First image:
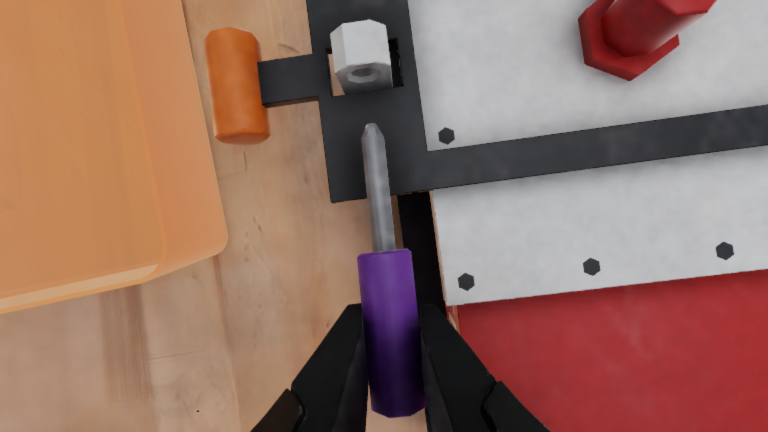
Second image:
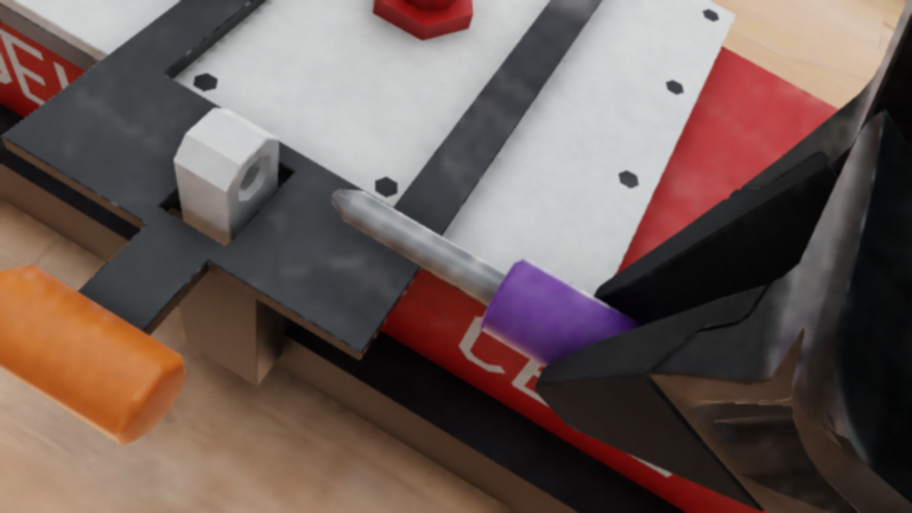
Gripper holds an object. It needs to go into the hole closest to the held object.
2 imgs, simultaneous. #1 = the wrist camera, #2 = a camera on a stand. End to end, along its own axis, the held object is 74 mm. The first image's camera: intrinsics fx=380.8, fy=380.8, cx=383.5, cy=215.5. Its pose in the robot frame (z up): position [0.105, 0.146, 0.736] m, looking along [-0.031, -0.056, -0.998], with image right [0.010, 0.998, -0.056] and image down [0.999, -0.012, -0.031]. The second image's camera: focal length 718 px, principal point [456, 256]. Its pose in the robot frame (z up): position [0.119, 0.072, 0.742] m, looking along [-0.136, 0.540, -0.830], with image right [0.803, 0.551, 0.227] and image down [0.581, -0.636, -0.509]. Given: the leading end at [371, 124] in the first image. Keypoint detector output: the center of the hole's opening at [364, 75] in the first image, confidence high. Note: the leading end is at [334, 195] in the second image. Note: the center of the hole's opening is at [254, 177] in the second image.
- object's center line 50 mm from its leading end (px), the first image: [390, 311]
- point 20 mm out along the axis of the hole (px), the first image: [373, 142]
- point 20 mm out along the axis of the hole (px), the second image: [343, 230]
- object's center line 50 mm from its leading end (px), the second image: [577, 336]
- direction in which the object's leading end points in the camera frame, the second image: [-0.86, -0.50, 0.12]
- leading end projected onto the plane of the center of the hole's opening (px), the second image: [256, 149]
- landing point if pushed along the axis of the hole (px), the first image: [363, 63]
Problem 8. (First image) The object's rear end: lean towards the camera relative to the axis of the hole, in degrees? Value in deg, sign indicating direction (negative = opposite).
+3
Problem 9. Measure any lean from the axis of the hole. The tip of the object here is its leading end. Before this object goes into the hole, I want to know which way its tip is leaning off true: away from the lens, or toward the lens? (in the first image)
Away from the lens
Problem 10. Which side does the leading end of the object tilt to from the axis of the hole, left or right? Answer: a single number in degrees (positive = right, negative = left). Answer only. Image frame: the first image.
+1
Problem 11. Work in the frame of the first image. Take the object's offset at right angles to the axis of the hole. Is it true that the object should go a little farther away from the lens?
Yes
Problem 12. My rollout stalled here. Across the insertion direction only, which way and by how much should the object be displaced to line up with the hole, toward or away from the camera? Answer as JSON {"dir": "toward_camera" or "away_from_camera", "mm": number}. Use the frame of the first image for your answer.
{"dir": "away_from_camera", "mm": 8.2}
